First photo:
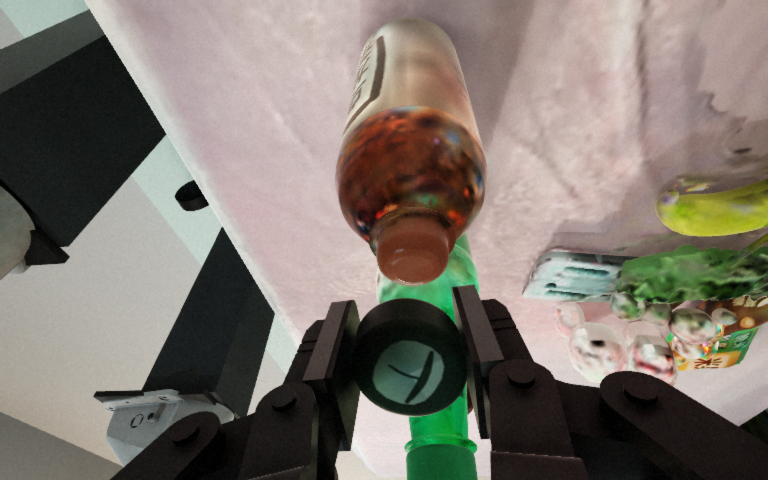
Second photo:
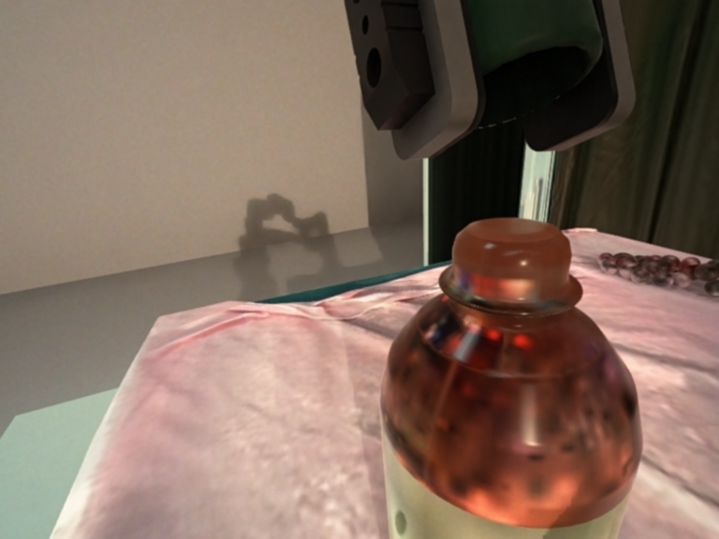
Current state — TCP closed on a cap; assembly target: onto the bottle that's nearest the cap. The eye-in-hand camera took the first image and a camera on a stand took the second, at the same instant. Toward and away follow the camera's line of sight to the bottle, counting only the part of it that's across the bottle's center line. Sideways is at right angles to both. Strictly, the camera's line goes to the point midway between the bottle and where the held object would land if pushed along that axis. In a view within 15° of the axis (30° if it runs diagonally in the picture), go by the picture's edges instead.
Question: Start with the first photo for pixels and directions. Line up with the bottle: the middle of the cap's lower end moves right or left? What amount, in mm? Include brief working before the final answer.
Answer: Leading end at [407, 340], bottle at [412, 270]
Gap along the axis ≈ 27.4 mm
Pushed straight on, it lands at [406, 271]
Its miss has a component of 6.4 px left
Scale that way ≈ 2.86 px/mm
Offset = 6.4 / 2.86 = 2.2 mm
Answer: Right, 2.2 mm

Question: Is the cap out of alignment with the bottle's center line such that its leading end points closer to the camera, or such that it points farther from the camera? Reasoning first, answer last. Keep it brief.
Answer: If it were straight, the cap would be seen about 60° from end-on
It's seen about 32° from end-on
Its rear end leans 60 - 32 = 28° closer to the camera, so its leading end points farther from the camera
Answer: Farther
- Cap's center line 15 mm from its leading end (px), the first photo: [407, 371]
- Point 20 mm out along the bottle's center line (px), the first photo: [414, 318]
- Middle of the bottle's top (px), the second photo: [511, 225]
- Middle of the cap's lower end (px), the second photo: [514, 95]
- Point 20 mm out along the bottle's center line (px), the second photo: [519, 133]
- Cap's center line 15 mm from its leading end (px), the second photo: [496, 26]
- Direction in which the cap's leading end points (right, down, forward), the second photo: [0.20, 0.98, -0.08]
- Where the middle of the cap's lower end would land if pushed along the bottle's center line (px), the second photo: [503, 227]
